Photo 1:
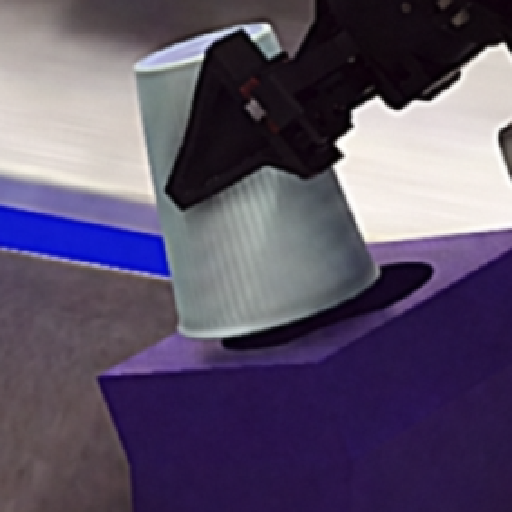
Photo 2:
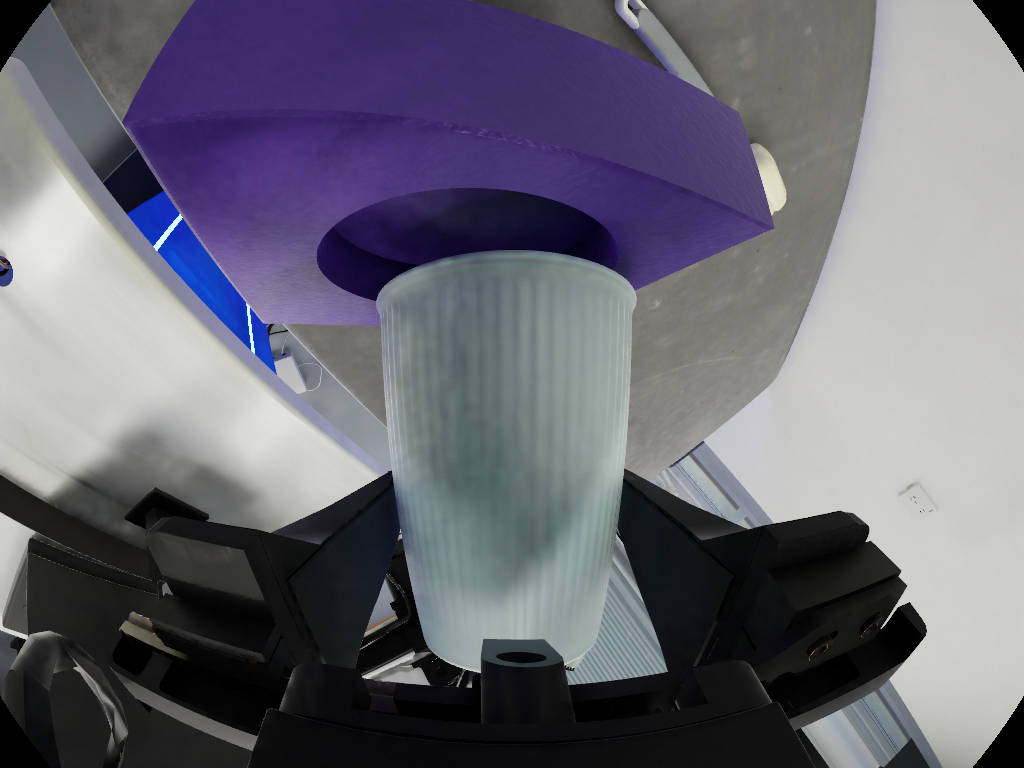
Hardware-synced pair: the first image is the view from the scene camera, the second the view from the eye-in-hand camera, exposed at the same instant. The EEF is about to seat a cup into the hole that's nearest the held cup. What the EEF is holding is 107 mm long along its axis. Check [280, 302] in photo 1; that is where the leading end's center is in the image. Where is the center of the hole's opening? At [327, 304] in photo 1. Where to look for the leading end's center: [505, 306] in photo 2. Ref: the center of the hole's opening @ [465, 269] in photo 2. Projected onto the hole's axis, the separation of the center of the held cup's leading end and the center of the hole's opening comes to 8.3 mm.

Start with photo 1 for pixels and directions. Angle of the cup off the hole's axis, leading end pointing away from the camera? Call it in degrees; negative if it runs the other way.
0.9
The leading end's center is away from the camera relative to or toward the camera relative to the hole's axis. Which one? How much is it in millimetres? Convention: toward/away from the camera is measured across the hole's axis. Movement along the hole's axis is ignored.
toward, 3.2 mm
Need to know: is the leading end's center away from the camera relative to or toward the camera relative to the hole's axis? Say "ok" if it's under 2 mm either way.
toward
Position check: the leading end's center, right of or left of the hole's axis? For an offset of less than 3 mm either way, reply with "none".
left
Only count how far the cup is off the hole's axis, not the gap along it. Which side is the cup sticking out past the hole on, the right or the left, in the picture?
left
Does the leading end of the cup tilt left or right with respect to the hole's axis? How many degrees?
left, 2.9°
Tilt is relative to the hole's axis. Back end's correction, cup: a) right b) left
b
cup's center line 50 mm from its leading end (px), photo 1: [244, 183]
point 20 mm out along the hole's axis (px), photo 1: [311, 258]
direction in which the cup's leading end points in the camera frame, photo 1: [0.29, 0.92, 0.27]
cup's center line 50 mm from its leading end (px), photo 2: [507, 464]
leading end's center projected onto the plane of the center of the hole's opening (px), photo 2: [504, 282]
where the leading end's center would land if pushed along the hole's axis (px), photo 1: [287, 321]
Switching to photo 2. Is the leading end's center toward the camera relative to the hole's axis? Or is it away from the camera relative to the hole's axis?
away
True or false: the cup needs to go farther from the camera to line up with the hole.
False
